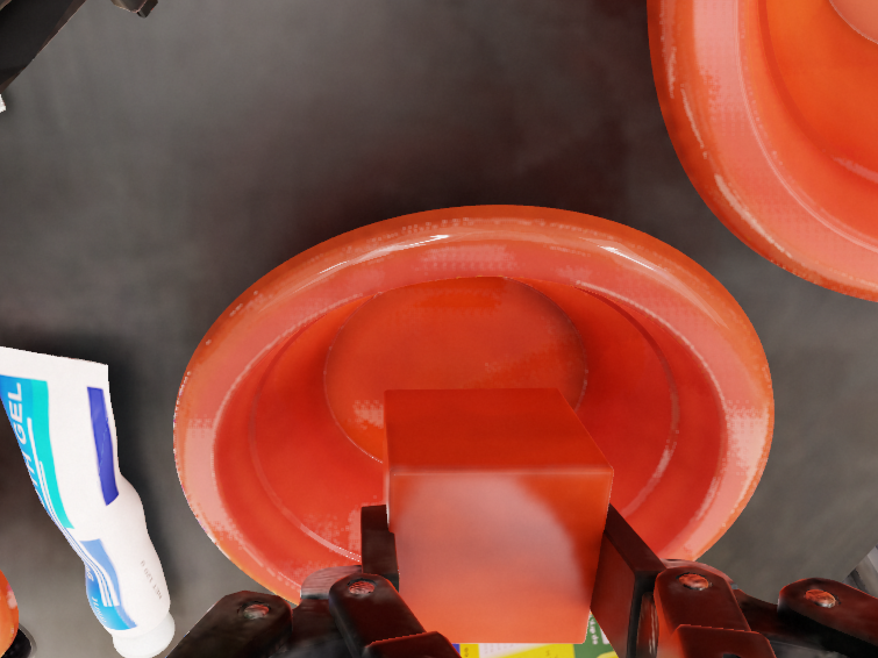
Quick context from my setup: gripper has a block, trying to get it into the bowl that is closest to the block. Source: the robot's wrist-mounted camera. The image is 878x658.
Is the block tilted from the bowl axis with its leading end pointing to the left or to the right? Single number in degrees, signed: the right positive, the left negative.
-5
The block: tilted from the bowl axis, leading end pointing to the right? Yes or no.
no
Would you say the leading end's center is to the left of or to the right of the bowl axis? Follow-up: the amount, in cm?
0.29 cm right
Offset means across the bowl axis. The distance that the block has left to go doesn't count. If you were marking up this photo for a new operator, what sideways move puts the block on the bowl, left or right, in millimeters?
Left, 2.9 mm
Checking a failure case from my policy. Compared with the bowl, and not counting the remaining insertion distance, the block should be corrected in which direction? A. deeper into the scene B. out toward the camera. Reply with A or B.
A
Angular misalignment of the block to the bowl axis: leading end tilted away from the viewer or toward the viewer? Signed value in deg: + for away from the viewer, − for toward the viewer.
16
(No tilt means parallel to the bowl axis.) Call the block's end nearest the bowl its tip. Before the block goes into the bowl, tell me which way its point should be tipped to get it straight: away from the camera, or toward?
Toward
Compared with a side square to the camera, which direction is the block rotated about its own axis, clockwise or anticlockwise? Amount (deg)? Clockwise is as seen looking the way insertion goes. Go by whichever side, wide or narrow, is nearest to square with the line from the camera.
17° clockwise
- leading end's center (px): [465, 465]
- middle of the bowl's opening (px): [457, 490]
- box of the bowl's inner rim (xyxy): [219, 279, 720, 622]
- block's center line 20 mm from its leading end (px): [476, 502]
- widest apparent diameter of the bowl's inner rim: 501 px
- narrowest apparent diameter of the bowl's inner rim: 344 px
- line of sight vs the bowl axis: 47°
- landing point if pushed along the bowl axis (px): [464, 443]
